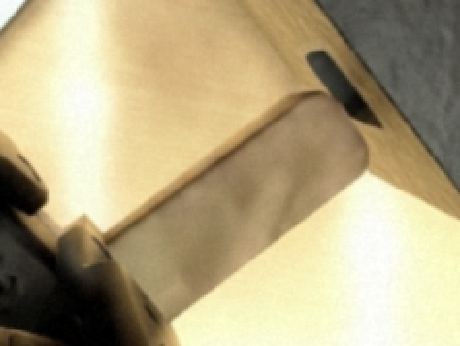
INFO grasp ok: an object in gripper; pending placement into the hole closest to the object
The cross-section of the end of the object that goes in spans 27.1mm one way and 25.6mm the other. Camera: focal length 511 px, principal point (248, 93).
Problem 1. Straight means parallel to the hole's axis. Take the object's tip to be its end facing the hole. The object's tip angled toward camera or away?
away
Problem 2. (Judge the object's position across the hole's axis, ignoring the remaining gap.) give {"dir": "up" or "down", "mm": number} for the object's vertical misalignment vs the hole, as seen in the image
{"dir": "down", "mm": 5.4}
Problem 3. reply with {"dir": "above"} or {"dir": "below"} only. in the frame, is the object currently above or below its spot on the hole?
{"dir": "below"}
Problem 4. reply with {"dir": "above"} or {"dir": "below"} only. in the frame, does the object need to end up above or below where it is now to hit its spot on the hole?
{"dir": "above"}
